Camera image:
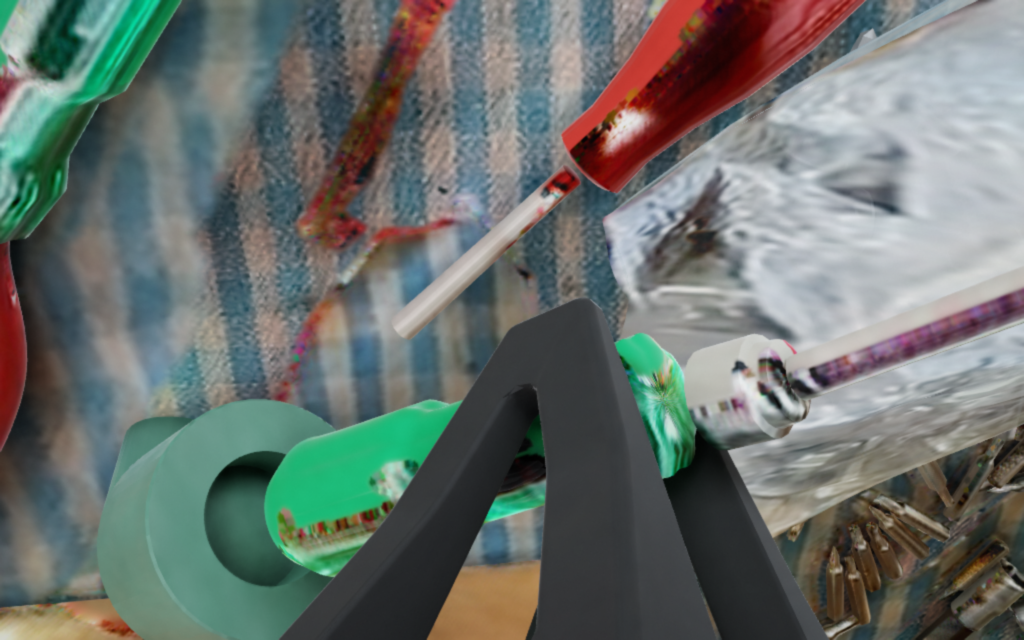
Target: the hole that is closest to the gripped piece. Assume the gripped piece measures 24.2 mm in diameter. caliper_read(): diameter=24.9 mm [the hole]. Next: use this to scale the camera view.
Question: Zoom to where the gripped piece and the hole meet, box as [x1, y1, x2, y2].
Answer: [100, 180, 560, 640]
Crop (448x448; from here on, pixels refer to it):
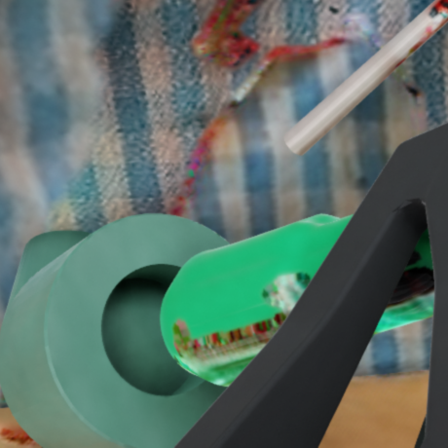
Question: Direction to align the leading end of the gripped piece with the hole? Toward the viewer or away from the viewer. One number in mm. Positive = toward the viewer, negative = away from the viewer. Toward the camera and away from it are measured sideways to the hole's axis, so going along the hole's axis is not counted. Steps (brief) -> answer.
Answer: Leading end at [199, 326], hole at [165, 328]
Gap along the axis ≈ 12.5 mm
Pushed straight in, it lands at [172, 337]
Its miss has a component of 2.5 px away from the viewer
Scale that way ≈ 4.97 px/mm
Offset = 2.5 / 4.97 = 0.5 mm
Final answer: 0.5
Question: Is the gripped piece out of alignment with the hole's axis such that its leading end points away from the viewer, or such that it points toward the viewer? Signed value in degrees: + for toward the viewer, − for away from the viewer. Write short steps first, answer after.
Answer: If it were straight, the gripped piece would be seen about 26° from end-on
It's seen about 39° from end-on
Its tail end leans 39 - 26 = 13° away from the viewer, so its leading end points toward the viewer
Final answer: 13
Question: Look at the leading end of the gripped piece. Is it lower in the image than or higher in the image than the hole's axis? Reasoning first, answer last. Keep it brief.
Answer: Leading end at [199, 326], hole at [165, 328]
Gap along the axis ≈ 12.5 mm
Pushed straight in, it lands at [172, 337]
Its miss has a component of 10.9 px toward the bottom of the picture
Scale that way ≈ 5.31 px/mm
Offset = 10.9 / 5.31 = 2.1 mm
Final answer: Lower
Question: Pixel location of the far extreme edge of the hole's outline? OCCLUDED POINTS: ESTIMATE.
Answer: [220, 305]
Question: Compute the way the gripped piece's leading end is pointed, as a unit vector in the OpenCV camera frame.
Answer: [-0.72, 0.31, 0.62]
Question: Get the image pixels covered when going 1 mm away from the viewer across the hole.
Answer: 5.0
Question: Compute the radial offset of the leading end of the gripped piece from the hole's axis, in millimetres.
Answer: 2.1
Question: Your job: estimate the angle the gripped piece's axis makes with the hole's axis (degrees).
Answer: 12
